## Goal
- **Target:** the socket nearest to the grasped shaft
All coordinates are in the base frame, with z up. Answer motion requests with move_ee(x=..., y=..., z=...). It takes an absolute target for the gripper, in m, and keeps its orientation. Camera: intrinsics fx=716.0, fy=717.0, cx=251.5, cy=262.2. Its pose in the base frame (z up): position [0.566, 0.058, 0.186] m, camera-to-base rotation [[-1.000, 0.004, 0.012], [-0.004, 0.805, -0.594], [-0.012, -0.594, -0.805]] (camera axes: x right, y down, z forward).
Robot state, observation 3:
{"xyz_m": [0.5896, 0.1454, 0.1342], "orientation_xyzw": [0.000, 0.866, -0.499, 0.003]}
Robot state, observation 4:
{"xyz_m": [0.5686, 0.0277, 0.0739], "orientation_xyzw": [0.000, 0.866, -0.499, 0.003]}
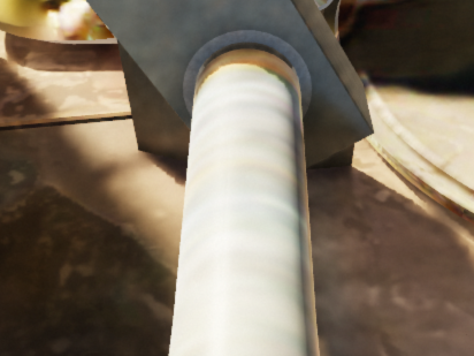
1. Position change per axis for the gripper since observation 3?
[-0.0210, -0.1177, -0.0603]
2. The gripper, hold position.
move_ee(x=0.5686, y=0.0277, z=0.0739)
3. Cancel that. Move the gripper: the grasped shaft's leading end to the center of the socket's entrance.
move_ee(x=0.5688, y=0.0224, z=0.0706)
